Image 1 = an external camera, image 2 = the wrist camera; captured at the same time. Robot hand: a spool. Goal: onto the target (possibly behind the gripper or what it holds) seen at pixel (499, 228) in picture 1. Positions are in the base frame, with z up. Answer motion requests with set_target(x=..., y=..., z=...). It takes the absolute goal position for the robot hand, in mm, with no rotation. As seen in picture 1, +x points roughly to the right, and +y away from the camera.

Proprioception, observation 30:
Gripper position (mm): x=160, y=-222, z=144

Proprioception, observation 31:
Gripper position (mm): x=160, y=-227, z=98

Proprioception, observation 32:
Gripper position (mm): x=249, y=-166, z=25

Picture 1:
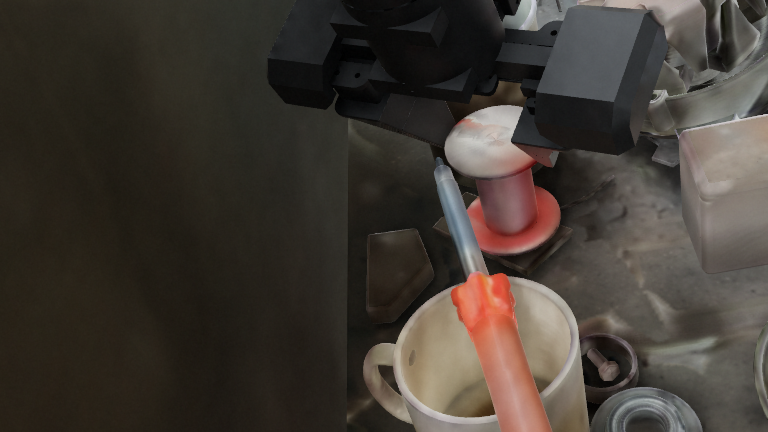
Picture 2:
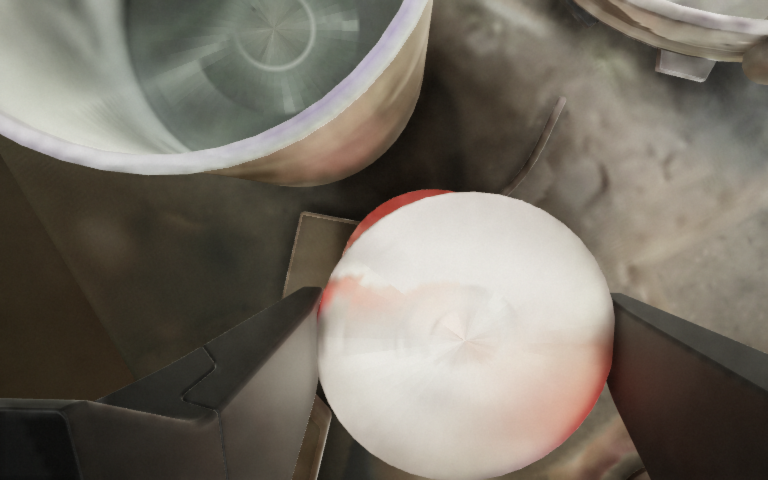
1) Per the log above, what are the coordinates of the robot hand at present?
x=249, y=-166, z=25

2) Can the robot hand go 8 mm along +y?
set_target(x=249, y=-158, z=25)

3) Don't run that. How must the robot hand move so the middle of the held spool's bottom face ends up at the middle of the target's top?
set_target(x=241, y=-165, z=20)

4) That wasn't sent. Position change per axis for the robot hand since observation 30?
x=89, y=56, z=-119
